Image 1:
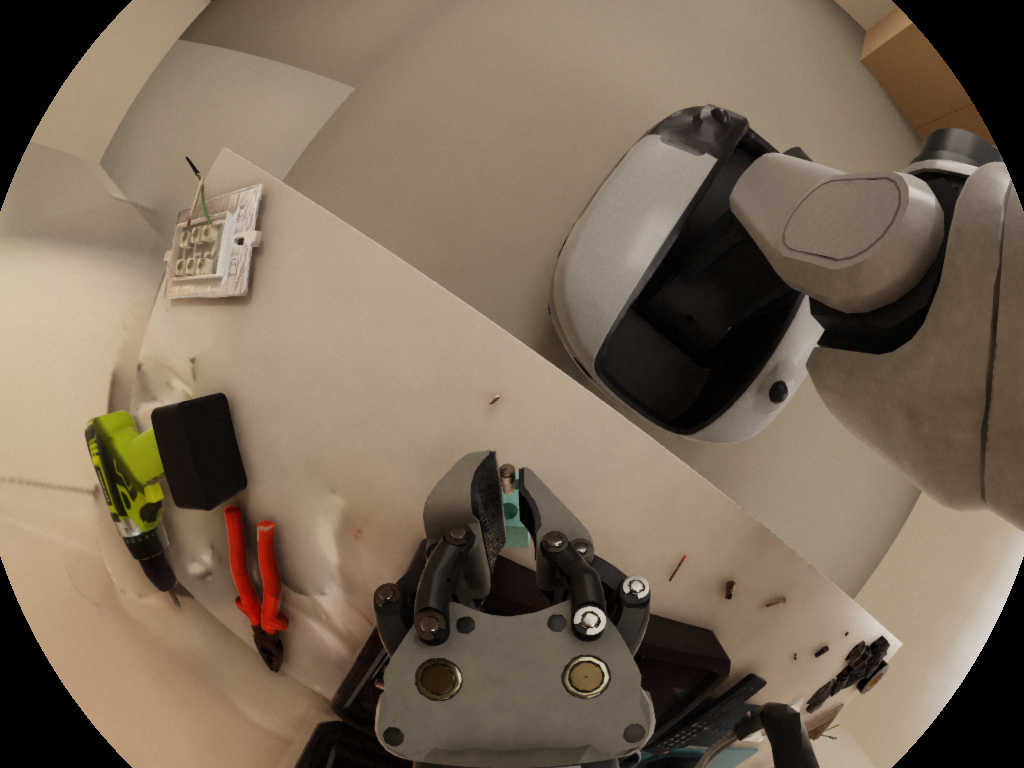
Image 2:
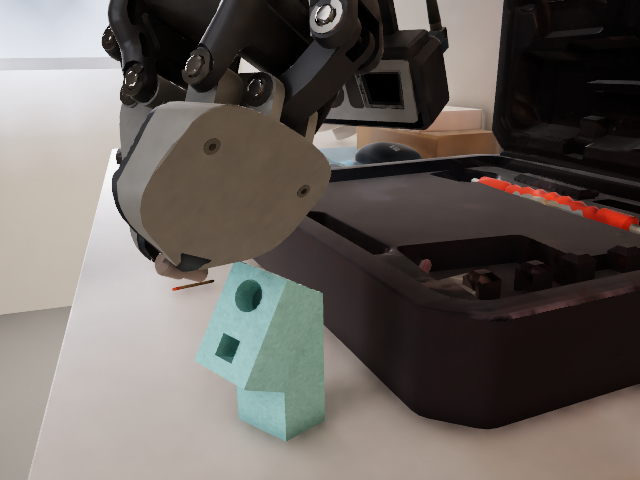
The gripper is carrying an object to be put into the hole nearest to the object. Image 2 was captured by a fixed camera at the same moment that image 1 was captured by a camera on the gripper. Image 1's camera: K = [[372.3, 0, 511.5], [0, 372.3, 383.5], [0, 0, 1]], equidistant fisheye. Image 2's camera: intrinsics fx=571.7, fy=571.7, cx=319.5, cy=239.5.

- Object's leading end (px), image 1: (508, 490)
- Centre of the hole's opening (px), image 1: (507, 511)
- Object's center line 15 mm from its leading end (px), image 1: (507, 470)
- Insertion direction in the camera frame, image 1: [0.06, 0.80, 0.59]
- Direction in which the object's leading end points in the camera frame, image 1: [0.05, 0.82, 0.57]
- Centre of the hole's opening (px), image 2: (248, 295)
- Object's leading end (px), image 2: (202, 273)
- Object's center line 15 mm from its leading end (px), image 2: (165, 263)
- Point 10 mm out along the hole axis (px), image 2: (229, 290)
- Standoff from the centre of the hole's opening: 21 mm
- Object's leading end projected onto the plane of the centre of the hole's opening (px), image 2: (245, 286)
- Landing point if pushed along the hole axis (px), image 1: (511, 515)
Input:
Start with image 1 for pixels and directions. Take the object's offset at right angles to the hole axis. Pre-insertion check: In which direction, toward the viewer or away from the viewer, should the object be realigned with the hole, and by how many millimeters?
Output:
Away from the viewer, 3 mm
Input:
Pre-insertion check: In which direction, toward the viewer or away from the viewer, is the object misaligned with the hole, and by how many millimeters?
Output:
Toward the viewer, 3 mm
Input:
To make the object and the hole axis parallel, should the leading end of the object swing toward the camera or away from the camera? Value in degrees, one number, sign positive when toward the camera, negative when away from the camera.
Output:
-2
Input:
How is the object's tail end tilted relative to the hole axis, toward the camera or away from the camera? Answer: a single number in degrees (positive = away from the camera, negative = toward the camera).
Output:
+2
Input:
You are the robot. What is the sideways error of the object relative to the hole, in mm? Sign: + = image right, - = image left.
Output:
+2 mm
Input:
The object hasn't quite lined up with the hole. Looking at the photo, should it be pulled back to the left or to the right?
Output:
It should be pulled back to the left.
